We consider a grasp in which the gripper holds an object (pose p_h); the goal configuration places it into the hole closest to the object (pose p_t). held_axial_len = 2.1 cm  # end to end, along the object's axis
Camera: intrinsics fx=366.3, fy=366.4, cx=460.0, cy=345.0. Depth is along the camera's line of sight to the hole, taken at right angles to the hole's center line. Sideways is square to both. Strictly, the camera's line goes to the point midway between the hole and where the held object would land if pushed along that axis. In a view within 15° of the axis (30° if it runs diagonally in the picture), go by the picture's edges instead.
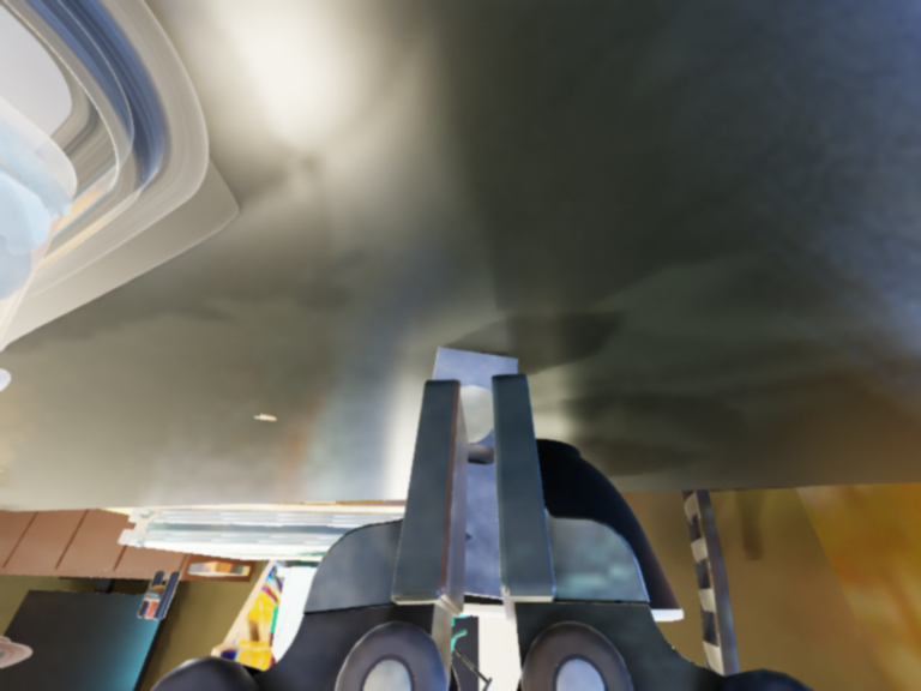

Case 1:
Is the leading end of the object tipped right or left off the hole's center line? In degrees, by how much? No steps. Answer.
7° right

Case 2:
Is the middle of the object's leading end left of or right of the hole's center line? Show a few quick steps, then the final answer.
Leading end at (467, 441), hole at (470, 452)
Gap along the axis ≈ 7.7 mm
Pushed straight in, it lands at (463, 451)
Its miss has a component of 6.1 px left
Scale that way ≈ 4.01 px/mm
Offset = 6.1 / 4.01 = 1.5 mm
Answer: Left

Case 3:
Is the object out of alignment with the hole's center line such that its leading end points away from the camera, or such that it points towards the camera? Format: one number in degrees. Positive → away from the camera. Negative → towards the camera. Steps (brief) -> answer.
If it were straight, the object would be seen about 20° from end-on
It's seen about 30° from end-on
Its tail end leans 30 - 20 = 10° away from the camera, so its leading end points towards the camera
Answer: -10

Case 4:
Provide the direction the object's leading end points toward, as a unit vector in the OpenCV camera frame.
[-0.04, 0.70, 0.72]

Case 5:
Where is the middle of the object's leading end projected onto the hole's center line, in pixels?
(473, 442)

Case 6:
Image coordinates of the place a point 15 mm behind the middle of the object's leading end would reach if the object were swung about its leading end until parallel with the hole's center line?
(475, 416)
